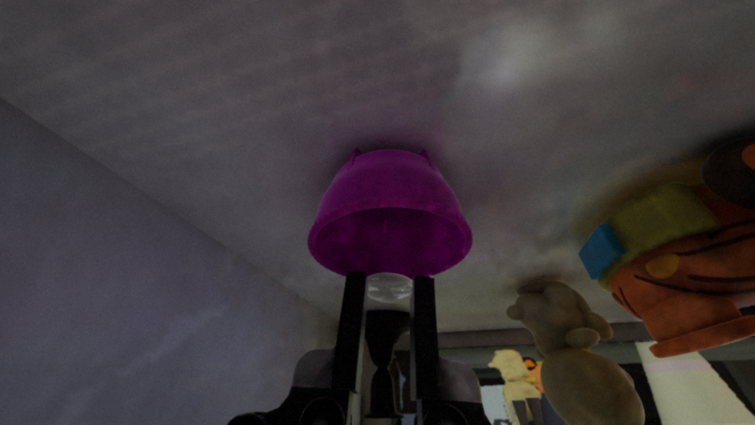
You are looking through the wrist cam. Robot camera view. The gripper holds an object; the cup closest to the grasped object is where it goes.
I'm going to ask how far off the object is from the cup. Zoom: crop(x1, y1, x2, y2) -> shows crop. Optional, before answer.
crop(230, 140, 510, 420)
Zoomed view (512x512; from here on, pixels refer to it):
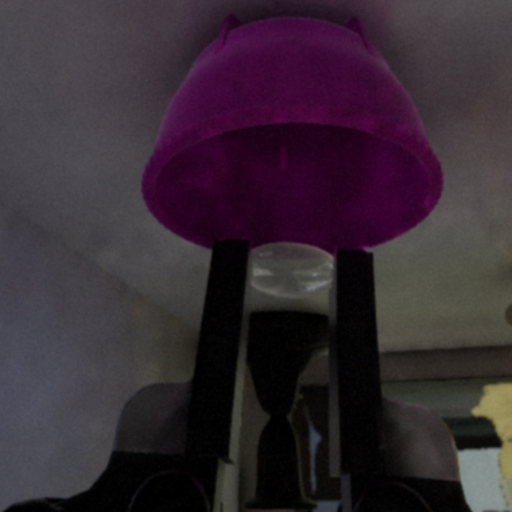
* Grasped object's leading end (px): (290, 258)
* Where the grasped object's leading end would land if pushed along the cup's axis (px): (290, 237)
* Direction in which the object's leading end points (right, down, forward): [0.07, -0.80, 0.60]
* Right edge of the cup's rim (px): (428, 202)
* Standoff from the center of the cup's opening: 5 mm
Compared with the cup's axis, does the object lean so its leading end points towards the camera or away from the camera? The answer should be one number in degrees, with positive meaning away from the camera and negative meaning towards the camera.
1
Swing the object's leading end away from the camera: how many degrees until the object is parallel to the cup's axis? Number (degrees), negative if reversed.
-1
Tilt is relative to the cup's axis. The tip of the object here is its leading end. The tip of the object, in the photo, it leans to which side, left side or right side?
right
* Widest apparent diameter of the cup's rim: 277 px
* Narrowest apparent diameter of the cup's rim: 132 px
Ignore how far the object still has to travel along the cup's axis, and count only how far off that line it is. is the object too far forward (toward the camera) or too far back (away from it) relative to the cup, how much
too far back, 15 mm
